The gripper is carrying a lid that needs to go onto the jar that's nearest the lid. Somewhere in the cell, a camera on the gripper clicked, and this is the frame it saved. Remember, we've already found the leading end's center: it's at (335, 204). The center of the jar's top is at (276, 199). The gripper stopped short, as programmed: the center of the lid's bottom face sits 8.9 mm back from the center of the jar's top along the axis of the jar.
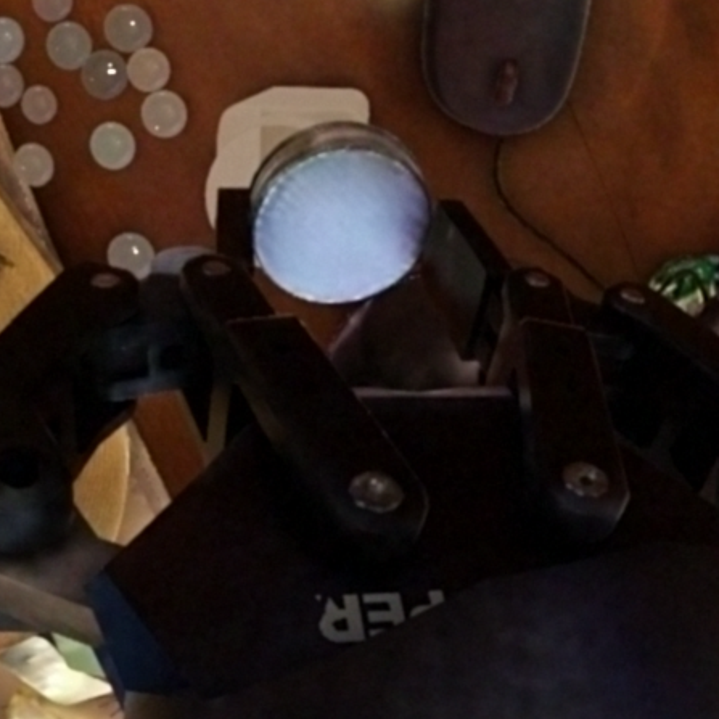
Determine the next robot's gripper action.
Tilt the lid's tail end 12 degrees to the left and 16 degrees toward the top of the picture, pivoting on its leading end. Shift the lid 15.5 mm to the left and 1.8 mm toward the bottom of the picture. Then guide it straight on.

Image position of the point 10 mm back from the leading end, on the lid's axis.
(342, 227)

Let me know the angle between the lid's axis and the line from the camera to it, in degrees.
32

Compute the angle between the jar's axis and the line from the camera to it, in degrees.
16

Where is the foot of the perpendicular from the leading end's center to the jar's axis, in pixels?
(272, 207)

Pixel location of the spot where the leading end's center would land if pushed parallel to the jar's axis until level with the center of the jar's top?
(337, 195)
